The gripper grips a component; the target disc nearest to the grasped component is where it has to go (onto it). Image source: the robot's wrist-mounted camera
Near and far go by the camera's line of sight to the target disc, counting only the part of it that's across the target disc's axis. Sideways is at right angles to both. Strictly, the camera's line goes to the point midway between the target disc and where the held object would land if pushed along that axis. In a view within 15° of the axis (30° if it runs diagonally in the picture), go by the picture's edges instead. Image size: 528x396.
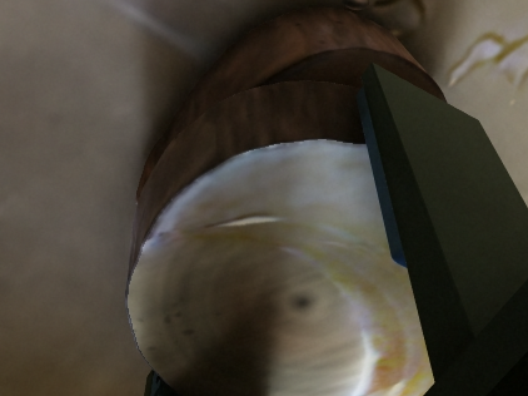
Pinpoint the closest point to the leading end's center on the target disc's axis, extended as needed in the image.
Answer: x=324, y=223
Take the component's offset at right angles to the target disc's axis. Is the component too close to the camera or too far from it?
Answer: Too far
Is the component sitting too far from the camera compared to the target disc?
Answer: Yes
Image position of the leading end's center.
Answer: x=312, y=235
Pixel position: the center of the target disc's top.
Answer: x=307, y=191
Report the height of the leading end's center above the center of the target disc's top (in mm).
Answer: 11 mm
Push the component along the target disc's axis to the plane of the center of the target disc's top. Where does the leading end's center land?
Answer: x=295, y=204
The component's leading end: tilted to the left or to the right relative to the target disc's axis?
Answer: Right
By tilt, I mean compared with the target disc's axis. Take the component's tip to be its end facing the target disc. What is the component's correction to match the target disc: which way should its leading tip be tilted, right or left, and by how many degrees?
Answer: Left, 15 degrees
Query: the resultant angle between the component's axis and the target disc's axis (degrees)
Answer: 17 deg
